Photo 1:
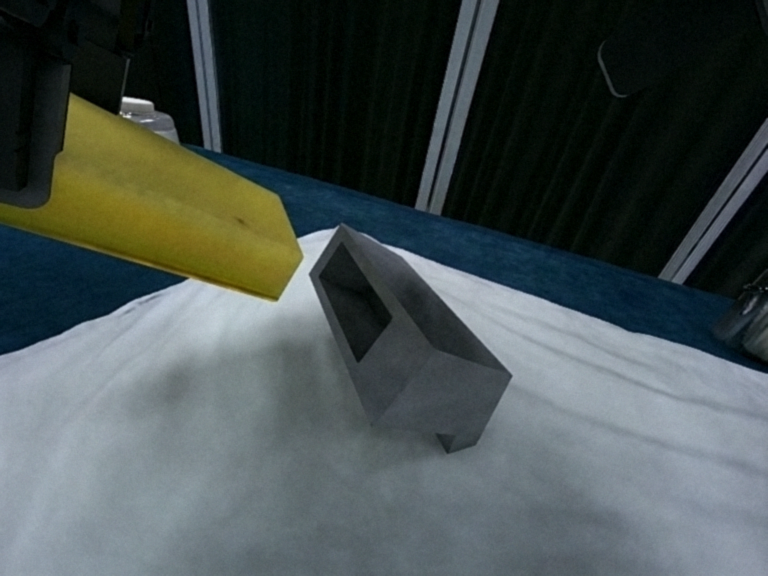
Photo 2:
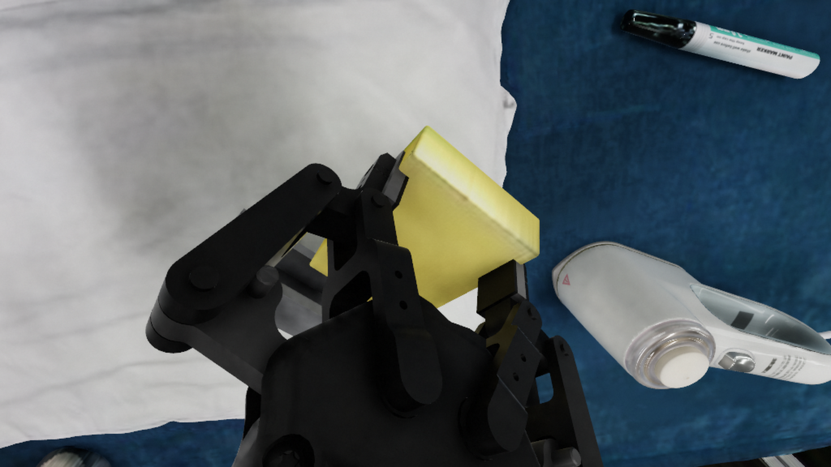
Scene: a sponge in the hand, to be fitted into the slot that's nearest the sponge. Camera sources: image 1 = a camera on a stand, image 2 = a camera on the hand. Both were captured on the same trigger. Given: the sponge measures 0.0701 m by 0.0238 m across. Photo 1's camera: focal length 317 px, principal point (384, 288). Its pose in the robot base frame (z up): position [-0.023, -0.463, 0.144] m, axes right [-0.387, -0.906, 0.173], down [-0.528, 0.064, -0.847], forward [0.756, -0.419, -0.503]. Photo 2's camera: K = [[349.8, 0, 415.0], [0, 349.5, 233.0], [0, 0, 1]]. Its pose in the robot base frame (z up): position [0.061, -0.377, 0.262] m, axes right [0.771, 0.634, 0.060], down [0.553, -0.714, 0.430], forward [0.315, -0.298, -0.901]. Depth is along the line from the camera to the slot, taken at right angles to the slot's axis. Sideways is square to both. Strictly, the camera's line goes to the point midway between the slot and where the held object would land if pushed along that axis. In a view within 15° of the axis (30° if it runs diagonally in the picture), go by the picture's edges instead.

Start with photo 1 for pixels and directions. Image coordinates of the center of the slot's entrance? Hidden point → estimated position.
(348, 293)

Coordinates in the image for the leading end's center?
(278, 241)

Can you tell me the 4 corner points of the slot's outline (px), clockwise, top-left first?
(341, 240), (393, 318), (357, 364), (318, 276)

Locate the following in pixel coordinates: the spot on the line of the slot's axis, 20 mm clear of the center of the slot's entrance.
(313, 279)

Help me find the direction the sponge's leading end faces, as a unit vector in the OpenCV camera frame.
[0.73, 0.30, 0.61]

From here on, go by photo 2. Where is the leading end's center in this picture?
(365, 281)

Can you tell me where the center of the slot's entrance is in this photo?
(312, 279)

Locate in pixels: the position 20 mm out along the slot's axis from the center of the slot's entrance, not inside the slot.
(324, 268)

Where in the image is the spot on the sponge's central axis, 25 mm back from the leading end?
(386, 265)

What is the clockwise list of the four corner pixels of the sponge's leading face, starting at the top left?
(325, 236), (414, 295), (404, 326), (307, 265)

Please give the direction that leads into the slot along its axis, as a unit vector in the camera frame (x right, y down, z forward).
[-0.59, 0.44, 0.68]

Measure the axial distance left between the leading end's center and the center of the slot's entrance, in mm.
34

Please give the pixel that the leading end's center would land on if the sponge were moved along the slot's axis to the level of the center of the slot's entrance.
(341, 298)

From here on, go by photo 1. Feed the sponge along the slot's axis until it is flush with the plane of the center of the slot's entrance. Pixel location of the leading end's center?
(336, 268)

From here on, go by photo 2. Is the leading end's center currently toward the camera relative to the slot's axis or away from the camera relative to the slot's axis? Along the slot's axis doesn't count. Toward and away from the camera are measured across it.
away

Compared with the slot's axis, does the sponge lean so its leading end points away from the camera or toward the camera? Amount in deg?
1 deg toward

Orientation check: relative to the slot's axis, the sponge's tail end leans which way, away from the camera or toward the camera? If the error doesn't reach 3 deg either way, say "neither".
neither

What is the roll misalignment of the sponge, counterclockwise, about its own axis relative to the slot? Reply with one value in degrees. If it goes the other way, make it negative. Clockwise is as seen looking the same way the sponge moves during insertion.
-1

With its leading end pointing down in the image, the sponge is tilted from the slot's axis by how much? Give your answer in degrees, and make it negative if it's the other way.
+2

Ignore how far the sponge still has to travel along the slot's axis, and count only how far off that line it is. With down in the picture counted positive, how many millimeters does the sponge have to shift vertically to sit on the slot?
-22 mm

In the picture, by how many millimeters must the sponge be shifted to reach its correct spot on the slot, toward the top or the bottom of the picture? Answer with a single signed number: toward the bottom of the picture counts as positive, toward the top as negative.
-22 mm

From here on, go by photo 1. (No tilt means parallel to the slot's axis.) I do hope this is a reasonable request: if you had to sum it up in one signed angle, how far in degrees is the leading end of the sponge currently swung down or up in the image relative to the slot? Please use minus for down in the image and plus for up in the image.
+2°

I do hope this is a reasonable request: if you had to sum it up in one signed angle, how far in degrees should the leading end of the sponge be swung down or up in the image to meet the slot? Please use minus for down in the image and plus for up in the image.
-2°
